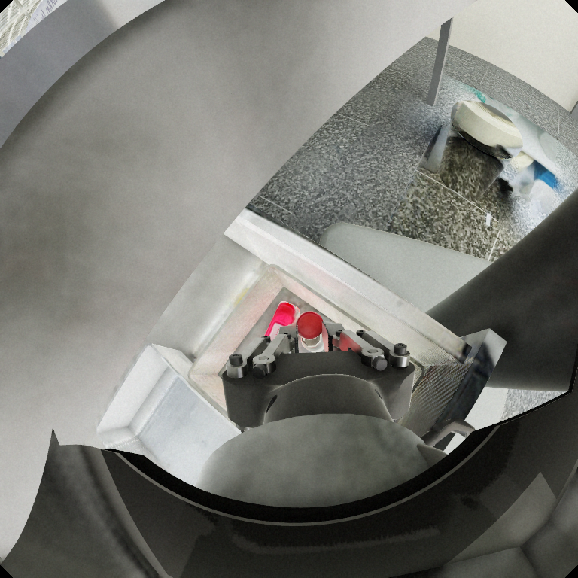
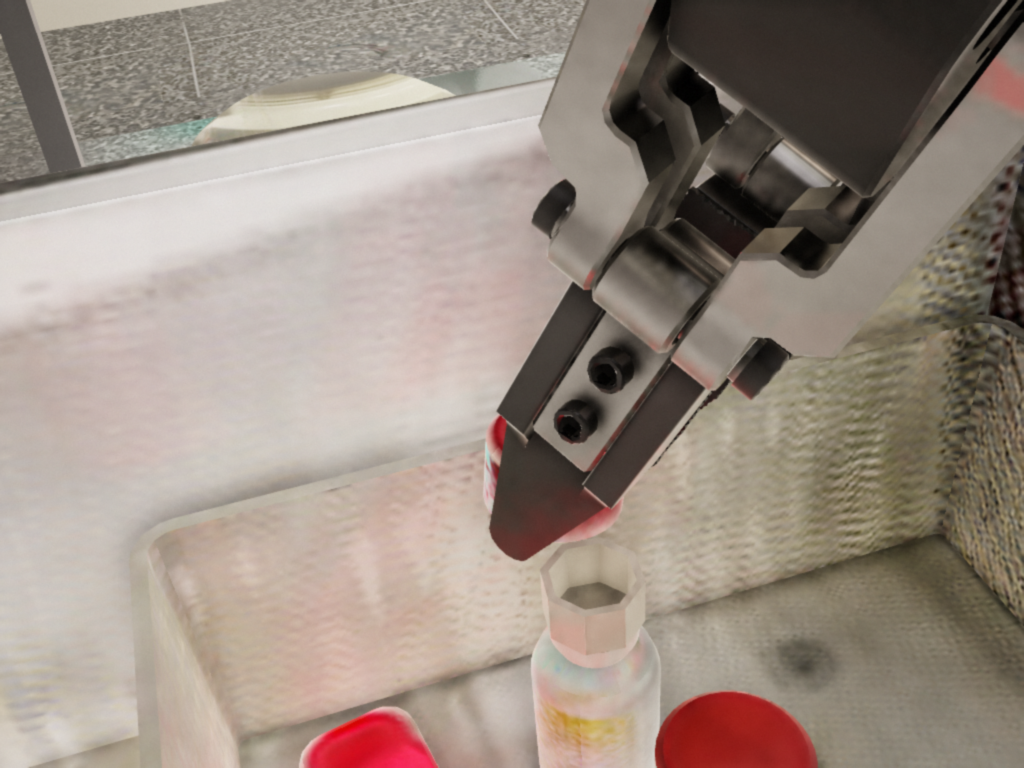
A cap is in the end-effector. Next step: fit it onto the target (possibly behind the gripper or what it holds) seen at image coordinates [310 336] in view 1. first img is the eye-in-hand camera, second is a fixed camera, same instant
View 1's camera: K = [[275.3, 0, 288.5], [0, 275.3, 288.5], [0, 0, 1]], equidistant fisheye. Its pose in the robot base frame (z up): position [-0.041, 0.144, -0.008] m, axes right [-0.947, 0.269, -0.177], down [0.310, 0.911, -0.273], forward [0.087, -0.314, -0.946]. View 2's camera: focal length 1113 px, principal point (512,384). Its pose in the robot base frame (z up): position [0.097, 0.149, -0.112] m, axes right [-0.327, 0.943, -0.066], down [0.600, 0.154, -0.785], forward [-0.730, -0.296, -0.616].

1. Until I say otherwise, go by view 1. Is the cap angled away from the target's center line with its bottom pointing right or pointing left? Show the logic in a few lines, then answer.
Bottom at (309,326)
10 mm back along its center line: (309,325)
If it were straight, that would be at (308,324)
The difference has a component of 1.6 px right
At about 1.22 px/mm, that's 1.6 / 1.22 = 1.3 mm
Its back end leans asin(1.3 / 10) = 7° that way, so its bottom points left
=> left
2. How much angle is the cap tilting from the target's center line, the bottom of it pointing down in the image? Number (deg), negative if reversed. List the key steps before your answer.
Bottom at (309,326)
10 mm back along its center line: (309,325)
If it were straight, that would be at (308,324)
The difference has a component of 0.7 px down in the image
At about 1.21 px/mm, that's 0.7 / 1.21 = 0.6 mm
Its back end leans asin(0.6 / 10) = 3° that way, so its bottom points up in the image
=> -3
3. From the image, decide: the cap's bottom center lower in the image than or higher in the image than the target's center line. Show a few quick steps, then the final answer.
Bottom at (309,326), target at (310,336)
Gap along the axis ≈ 14.1 mm
Pushed straight on, it lands at (310,328)
Its miss has a component of 8.2 px up in the image
Scale that way ≈ 1.1 px/mm
Offset = 8.2 / 1.1 = 7.5 mm
=> higher
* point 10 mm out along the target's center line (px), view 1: (309,335)
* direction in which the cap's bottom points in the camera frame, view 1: [0.04, 0.22, 0.97]
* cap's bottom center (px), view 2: (552,498)
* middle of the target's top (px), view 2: (592,575)
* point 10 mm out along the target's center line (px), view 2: (591,533)
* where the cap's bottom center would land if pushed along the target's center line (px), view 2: (556,557)
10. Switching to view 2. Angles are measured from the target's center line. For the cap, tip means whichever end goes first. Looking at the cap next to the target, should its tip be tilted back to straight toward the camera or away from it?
Its tip should be tilted back away from the camera.
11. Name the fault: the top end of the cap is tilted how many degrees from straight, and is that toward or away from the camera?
5 degrees away from the camera
